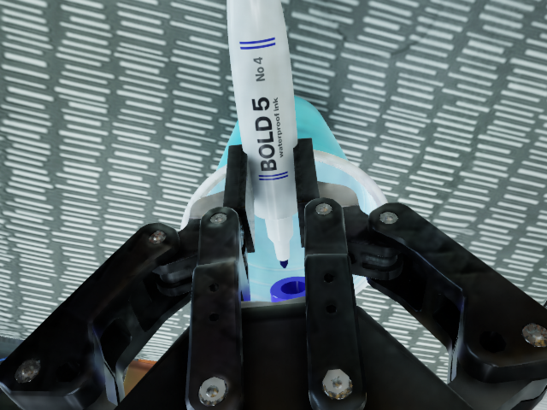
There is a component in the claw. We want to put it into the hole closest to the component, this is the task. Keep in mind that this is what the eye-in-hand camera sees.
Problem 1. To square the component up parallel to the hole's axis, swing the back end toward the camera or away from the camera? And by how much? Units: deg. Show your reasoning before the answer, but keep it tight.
Leading end at (284, 268)
50 mm back along its center line: (274, 185)
If it were straight, that would be at (274, 173)
The difference has a component of 10.2 px toward the camera
At about 1.17 px/mm, that's 10.2 / 1.17 = 8.7 mm
Its back end leans asin(8.7 / 50) = 10° that way, so its leading end points away from the camera
So: Away, 10°
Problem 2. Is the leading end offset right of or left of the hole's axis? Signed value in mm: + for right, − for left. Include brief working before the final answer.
Leading end at (284, 268), hole at (293, 287)
Gap along the axis ≈ 8.3 mm
Pushed straight in, it lands at (286, 281)
Its miss has a component of 7.0 px left
Scale that way ≈ 2.12 px/mm
Offset = 7.0 / 2.12 = 3.3 mm
So: -3.3
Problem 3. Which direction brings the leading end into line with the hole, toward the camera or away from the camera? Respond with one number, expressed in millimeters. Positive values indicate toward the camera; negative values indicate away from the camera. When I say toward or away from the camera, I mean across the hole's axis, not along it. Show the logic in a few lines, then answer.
Leading end at (284, 268), hole at (293, 287)
Gap along the axis ≈ 8.3 mm
Pushed straight in, it lands at (286, 281)
Its miss has a component of 6.7 px away from the camera
Scale that way ≈ 1.41 px/mm
Offset = 6.7 / 1.41 = 4.8 mm
So: 4.8
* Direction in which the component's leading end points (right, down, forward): [0.10, 0.74, 0.66]
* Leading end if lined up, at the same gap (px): (292, 274)
